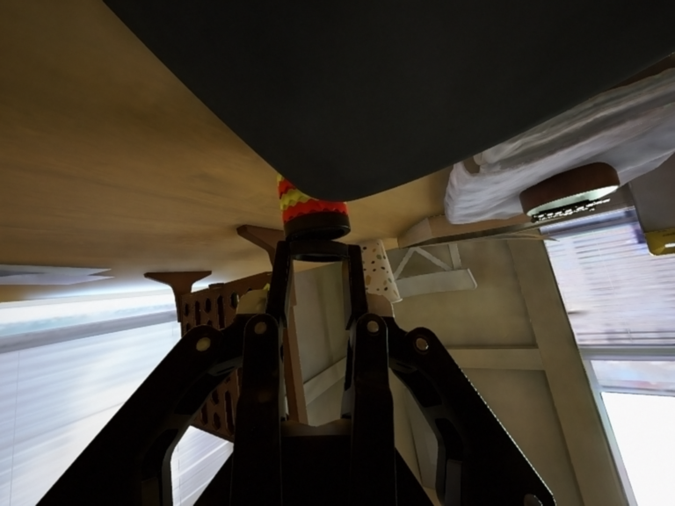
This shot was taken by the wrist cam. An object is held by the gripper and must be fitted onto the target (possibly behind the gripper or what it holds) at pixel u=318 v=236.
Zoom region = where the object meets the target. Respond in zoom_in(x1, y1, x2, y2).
zoom_in(270, 170, 380, 280)
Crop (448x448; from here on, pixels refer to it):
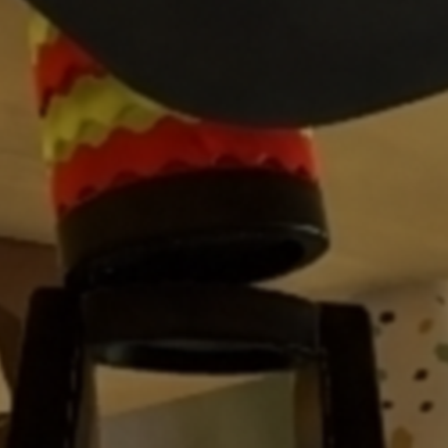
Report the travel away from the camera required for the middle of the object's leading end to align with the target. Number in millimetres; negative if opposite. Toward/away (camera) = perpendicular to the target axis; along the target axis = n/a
-7.4
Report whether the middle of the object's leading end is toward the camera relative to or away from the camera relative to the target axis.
Away
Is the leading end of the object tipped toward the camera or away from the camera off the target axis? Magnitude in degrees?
0 deg
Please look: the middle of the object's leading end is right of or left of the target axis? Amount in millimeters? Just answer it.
Left, 0.6 mm
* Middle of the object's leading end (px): (200, 309)
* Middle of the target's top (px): (198, 268)
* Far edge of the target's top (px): (202, 297)
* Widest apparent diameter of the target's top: 271 px
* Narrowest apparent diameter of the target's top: 66 px
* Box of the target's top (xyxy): [64, 226, 331, 302]
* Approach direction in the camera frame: [-0.16, -0.97, 0.16]
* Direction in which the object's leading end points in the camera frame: [0.02, -0.98, 0.17]
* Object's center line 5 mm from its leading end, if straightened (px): (206, 348)
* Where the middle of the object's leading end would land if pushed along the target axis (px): (196, 283)
